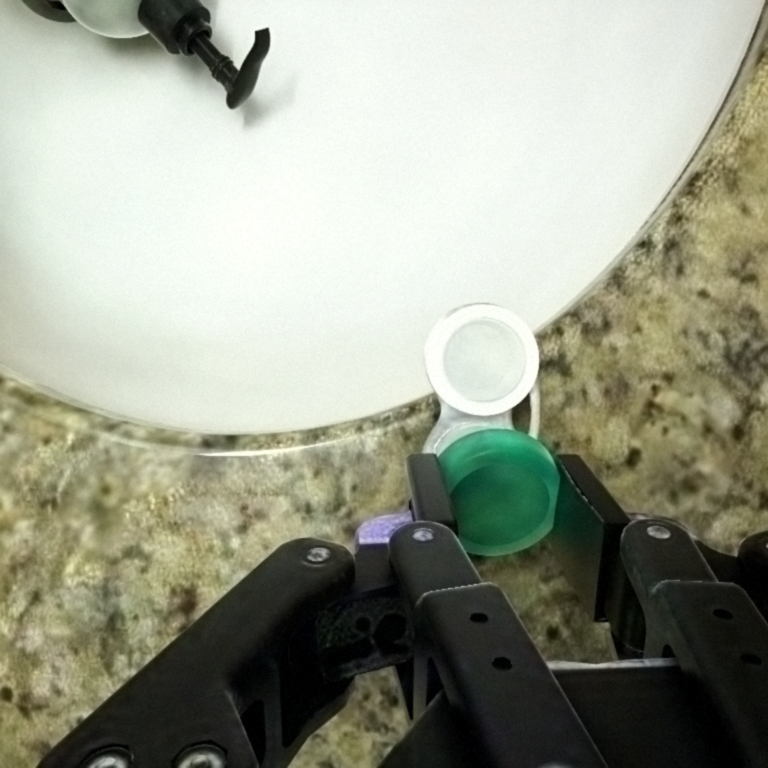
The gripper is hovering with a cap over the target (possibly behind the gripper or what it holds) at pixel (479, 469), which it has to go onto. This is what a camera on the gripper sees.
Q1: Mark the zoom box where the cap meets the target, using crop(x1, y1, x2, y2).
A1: crop(340, 350, 590, 600)
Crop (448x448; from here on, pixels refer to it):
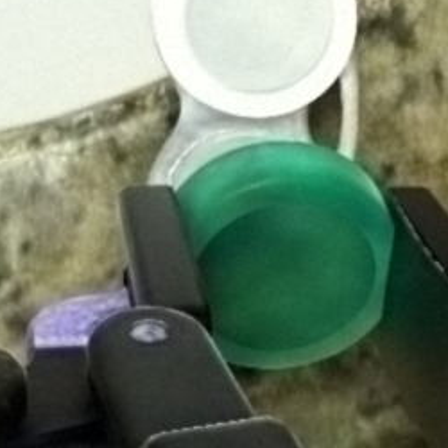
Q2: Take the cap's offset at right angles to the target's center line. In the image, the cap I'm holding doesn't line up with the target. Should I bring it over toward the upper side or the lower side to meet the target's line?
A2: lower
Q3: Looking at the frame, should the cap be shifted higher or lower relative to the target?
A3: Lower
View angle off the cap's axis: 38°
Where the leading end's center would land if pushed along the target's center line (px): x=238, y=208
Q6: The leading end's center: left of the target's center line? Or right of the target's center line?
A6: Left
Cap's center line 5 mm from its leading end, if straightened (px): x=278, y=243
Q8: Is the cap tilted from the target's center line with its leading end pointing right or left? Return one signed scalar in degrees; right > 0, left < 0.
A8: -1
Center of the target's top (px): x=249, y=214
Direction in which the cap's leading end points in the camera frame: [-0.04, -0.47, 0.88]
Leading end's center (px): x=271, y=237
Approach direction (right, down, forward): [-0.03, -0.01, 1.00]
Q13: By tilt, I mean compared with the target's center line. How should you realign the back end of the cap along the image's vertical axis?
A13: Tilt it up
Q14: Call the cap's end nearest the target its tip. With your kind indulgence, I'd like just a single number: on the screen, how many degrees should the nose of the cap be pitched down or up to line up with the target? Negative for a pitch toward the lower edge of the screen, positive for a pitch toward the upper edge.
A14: -28°
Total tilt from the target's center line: 28°
